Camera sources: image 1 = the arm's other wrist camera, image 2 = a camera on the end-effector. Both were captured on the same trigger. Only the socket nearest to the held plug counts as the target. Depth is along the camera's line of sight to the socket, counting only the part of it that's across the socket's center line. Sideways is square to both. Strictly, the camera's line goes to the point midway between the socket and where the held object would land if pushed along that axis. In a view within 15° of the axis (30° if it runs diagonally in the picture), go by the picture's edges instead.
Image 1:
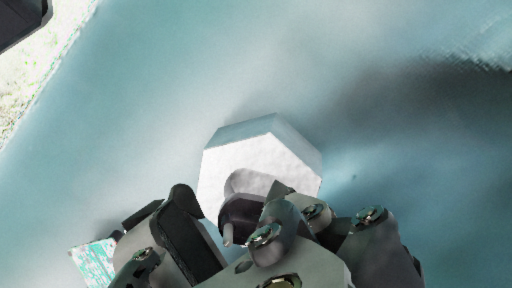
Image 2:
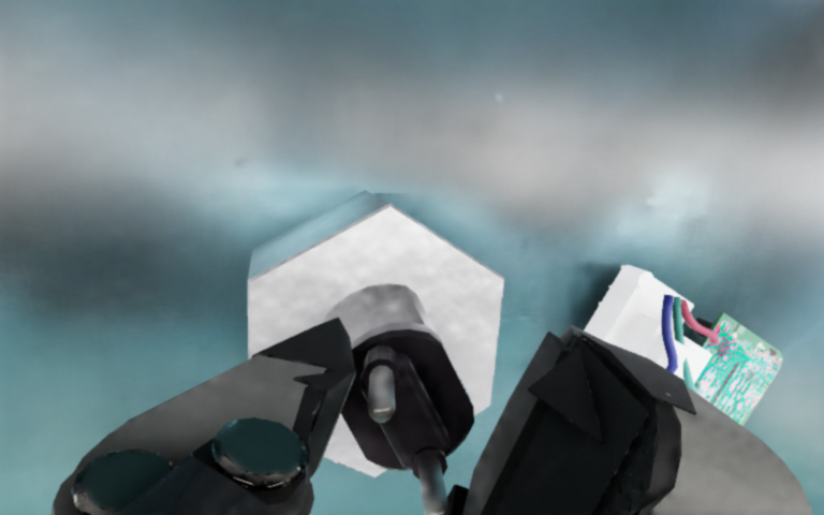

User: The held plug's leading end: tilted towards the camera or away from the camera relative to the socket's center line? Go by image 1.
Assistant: away
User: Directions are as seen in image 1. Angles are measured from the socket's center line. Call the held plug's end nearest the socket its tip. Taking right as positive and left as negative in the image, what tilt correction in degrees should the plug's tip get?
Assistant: 9°
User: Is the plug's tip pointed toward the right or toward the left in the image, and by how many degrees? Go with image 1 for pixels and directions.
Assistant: Toward the left, 9°
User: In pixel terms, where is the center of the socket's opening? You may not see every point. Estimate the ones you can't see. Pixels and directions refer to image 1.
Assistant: (254, 194)
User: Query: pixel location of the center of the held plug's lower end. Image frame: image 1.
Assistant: (248, 216)
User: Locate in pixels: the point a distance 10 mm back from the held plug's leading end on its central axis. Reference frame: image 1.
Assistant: (249, 226)
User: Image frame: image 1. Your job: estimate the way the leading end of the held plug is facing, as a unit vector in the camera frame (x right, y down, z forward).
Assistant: [-0.05, -0.27, 0.96]
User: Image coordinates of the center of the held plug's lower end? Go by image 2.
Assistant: (402, 388)
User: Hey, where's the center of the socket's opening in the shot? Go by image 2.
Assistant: (382, 350)
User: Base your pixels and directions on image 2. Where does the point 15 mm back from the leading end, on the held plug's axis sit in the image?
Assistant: (406, 424)
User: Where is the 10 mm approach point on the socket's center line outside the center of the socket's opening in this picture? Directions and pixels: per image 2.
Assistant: (391, 368)
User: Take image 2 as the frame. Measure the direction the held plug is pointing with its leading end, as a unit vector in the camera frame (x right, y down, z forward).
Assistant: [-0.06, -0.15, 0.99]
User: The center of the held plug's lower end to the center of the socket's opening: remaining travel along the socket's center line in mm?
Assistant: 20.0 mm
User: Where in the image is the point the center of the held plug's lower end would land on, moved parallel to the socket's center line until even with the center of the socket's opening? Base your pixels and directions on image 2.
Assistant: (382, 349)
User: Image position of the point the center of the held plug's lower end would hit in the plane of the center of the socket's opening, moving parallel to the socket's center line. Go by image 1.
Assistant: (255, 194)
